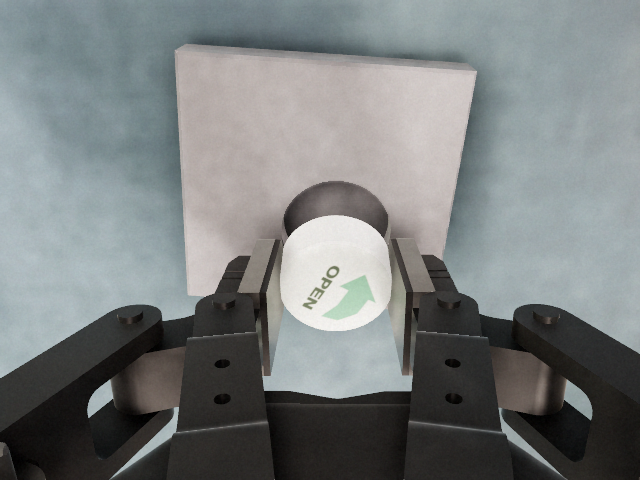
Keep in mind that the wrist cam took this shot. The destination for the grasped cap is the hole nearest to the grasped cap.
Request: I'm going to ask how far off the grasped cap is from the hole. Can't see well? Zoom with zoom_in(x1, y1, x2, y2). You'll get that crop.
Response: zoom_in(260, 110, 470, 320)
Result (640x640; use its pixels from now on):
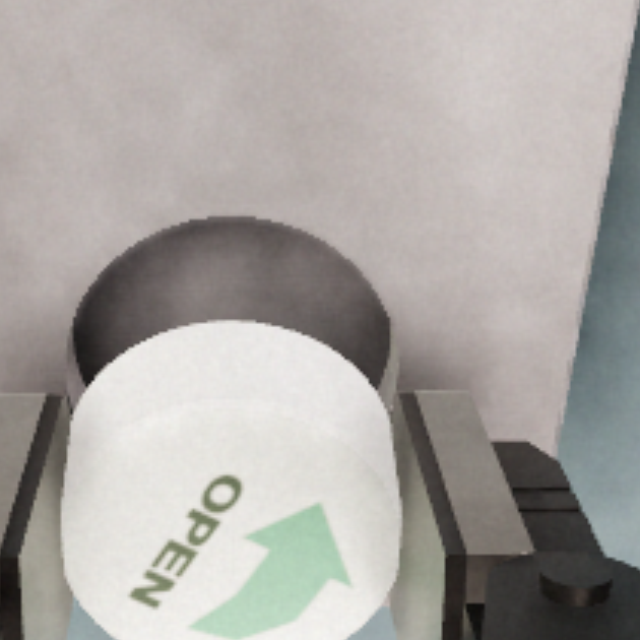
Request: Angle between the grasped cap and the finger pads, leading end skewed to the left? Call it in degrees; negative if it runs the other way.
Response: 0
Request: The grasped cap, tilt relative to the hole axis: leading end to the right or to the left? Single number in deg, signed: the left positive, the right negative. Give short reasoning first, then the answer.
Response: Leading end at (229, 461)
10 mm back along its center line: (230, 524)
If it were straight, that would be at (229, 513)
The difference has a component of 1.6 px to the right
At about 10.82 px/mm, that's 1.6 / 10.82 = 0.1 mm
Its tail end leans asin(0.1 / 10) = 1° that way, so its leading end points to the left
Answer: +1
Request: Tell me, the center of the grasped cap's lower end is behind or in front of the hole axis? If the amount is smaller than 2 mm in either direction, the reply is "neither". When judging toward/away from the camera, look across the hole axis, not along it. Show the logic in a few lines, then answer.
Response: Leading end at (229, 461), hole at (231, 372)
Gap along the axis ≈ 7.0 mm
Pushed straight in, it lands at (230, 427)
Its miss has a component of 55.0 px away from the viewer
Scale that way ≈ 8.88 px/mm
Offset = 55.0 / 8.88 = 6.2 mm
Answer: Behind
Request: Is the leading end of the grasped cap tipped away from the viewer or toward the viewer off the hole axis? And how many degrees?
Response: Toward, 7°
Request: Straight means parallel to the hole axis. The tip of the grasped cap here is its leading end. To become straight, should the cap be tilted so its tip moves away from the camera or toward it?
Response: It should be tilted so its tip moves away from the camera.
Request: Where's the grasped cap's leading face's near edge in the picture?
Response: (232, 319)
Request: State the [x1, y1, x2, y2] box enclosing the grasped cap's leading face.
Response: [65, 319, 394, 587]
